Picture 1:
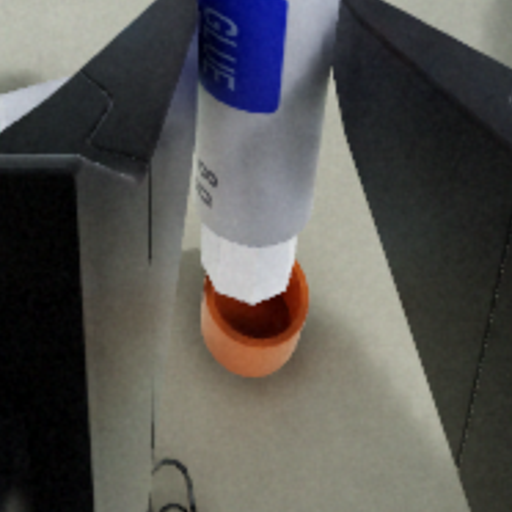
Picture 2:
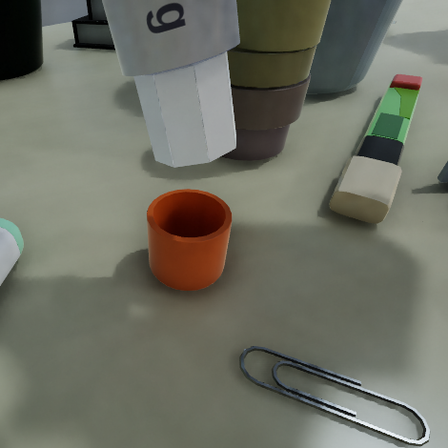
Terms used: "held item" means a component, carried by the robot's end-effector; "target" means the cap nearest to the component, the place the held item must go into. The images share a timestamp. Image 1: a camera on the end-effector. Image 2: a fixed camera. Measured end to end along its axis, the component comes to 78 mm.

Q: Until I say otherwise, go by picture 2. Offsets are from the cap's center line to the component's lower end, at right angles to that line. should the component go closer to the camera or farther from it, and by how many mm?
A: farther from the camera, 4.6 mm

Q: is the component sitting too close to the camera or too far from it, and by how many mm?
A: too close to the camera, 4.6 mm

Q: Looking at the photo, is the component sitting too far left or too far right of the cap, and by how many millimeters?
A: Too far right, 0.6 mm

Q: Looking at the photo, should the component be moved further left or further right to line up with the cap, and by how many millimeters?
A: Further left, 0.6 mm

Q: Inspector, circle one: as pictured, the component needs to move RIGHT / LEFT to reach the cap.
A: Left

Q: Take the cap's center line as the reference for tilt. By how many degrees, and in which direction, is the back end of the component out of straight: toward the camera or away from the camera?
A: 6°, away from the camera

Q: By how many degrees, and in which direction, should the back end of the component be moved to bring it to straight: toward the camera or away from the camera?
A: 6°, toward the camera

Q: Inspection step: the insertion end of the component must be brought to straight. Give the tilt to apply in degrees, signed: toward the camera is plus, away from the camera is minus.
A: -6°

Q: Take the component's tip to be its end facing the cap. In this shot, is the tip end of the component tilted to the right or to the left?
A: It's tilted to the right.
